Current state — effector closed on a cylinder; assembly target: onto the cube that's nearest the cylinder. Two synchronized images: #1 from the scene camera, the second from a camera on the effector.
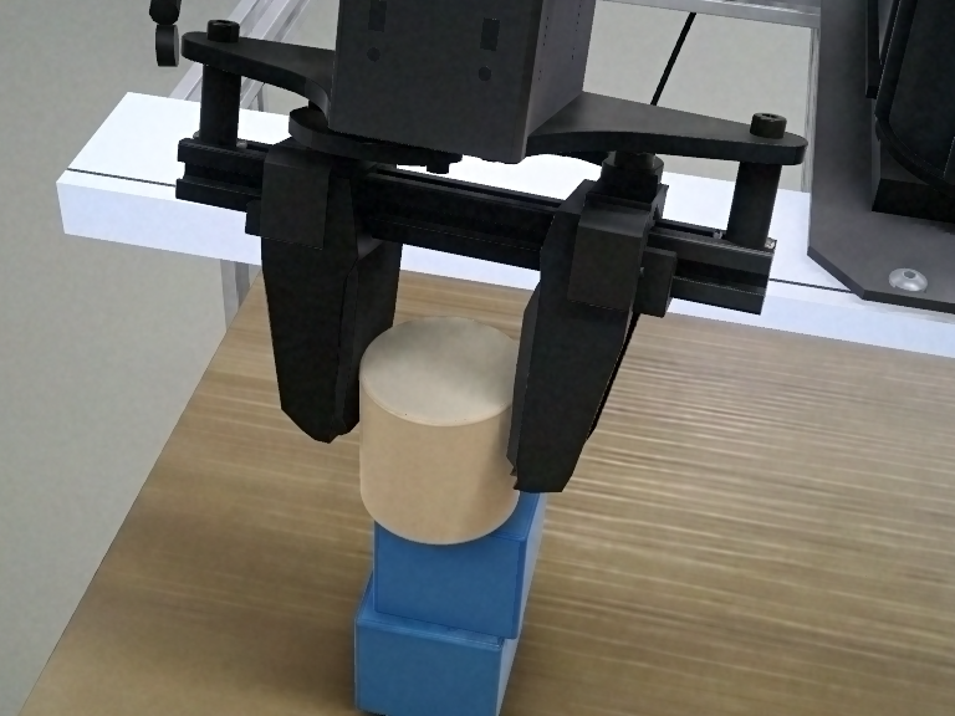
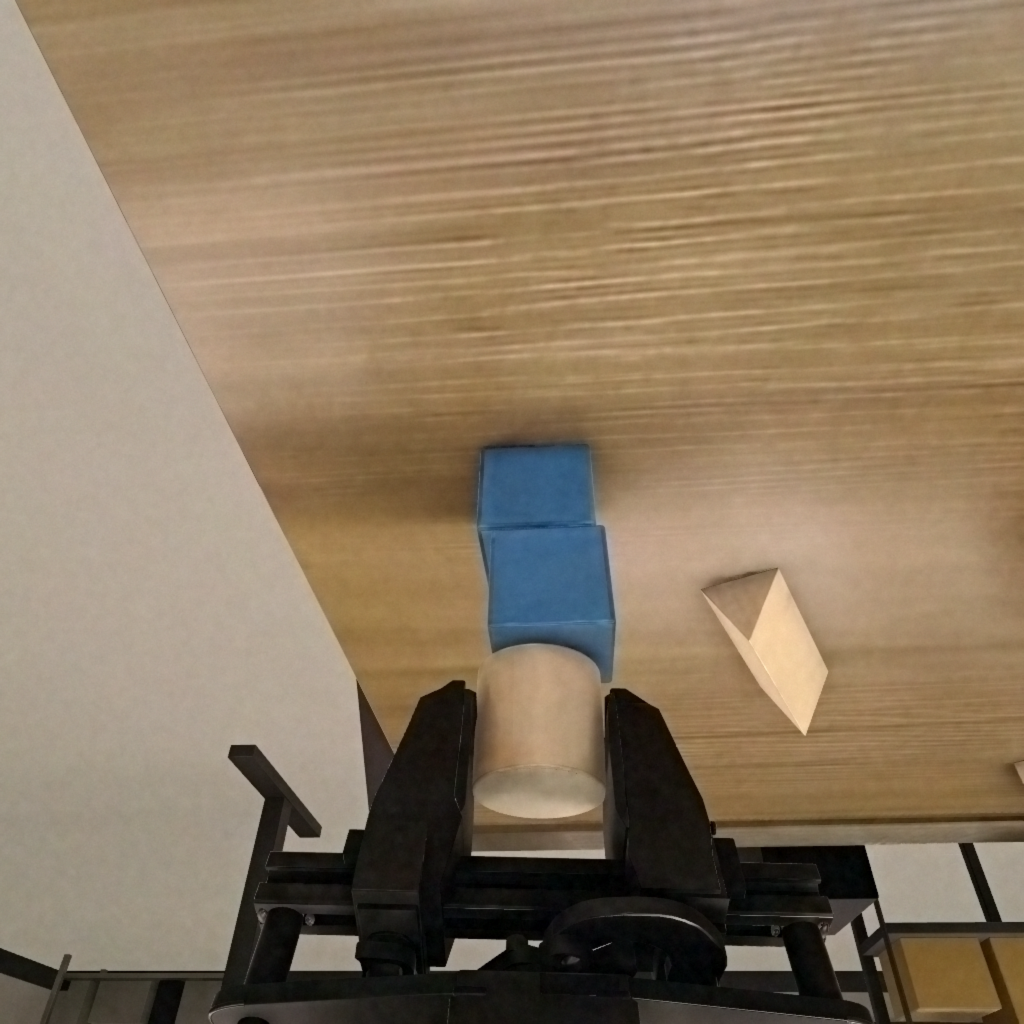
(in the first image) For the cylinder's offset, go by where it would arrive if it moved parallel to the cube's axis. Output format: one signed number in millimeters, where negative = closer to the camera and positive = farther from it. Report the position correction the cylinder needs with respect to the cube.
5.4
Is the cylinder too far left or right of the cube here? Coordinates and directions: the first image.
left
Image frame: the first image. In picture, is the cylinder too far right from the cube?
No
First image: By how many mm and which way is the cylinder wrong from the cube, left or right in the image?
4.8 mm left
